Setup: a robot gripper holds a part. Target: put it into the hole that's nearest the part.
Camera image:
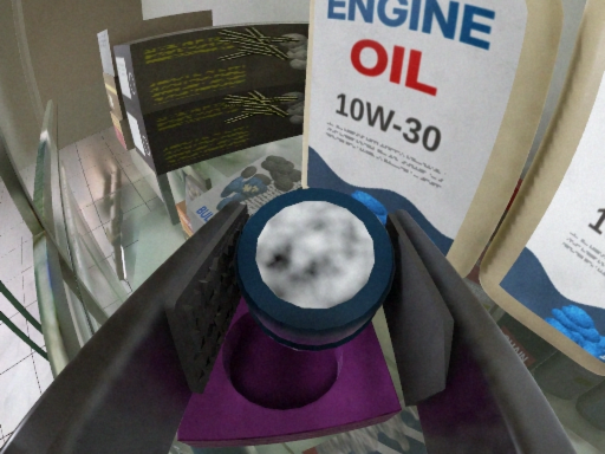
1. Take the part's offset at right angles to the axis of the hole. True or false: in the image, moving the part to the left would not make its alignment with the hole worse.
True

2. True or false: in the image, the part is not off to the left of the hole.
True

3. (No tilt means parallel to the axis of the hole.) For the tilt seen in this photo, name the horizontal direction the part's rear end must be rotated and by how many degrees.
Right, 2°

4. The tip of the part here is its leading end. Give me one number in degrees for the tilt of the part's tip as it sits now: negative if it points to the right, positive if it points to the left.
-2°

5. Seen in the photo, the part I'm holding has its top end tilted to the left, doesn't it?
Yes

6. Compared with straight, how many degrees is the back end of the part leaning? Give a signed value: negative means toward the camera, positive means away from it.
-18°

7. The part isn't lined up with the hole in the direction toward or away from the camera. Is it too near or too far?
Too far

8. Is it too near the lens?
No

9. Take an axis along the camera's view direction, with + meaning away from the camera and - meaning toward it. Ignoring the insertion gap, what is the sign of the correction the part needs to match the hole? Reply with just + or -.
-
